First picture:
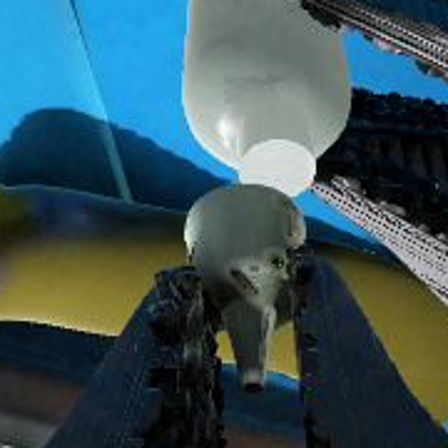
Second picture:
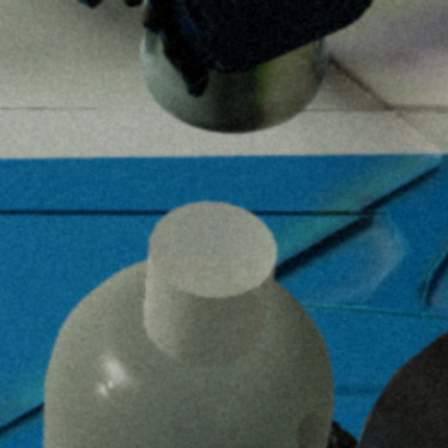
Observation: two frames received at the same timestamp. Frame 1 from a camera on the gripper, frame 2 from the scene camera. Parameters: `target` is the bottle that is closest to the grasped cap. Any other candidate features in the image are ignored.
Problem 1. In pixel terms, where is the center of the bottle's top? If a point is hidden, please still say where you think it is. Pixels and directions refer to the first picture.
(277, 170)
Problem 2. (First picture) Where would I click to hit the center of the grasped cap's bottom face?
(245, 226)
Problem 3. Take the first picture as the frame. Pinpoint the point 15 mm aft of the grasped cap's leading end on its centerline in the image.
(249, 322)
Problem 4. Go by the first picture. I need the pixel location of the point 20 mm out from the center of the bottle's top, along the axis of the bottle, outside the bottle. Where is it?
(285, 272)
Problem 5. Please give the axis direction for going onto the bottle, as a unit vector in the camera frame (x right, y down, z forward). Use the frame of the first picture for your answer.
[-0.05, -0.72, 0.69]
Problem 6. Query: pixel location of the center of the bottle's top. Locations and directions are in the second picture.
(213, 248)
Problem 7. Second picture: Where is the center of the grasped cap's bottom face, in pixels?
(233, 65)
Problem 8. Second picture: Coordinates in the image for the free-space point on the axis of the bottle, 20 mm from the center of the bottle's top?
(233, 71)
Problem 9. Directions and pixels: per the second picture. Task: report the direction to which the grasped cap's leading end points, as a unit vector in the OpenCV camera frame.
[0.03, 0.54, 0.84]
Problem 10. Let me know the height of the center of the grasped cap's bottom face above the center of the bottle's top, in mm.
15.2 mm
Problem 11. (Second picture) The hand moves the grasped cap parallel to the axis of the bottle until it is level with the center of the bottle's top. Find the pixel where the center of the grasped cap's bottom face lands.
(218, 197)
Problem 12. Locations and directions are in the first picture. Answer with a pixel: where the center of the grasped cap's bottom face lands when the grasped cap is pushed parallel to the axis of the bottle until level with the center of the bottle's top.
(242, 151)
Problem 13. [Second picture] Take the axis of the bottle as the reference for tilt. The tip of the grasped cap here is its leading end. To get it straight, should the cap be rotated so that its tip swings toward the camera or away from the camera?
Toward the camera
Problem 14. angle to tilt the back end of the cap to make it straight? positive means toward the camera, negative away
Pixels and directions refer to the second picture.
-3°
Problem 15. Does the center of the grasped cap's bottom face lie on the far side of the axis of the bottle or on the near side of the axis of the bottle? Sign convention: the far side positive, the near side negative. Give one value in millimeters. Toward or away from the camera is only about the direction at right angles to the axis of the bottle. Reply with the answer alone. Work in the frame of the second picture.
5.9
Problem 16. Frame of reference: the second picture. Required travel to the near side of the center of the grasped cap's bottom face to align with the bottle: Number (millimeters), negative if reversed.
5.9
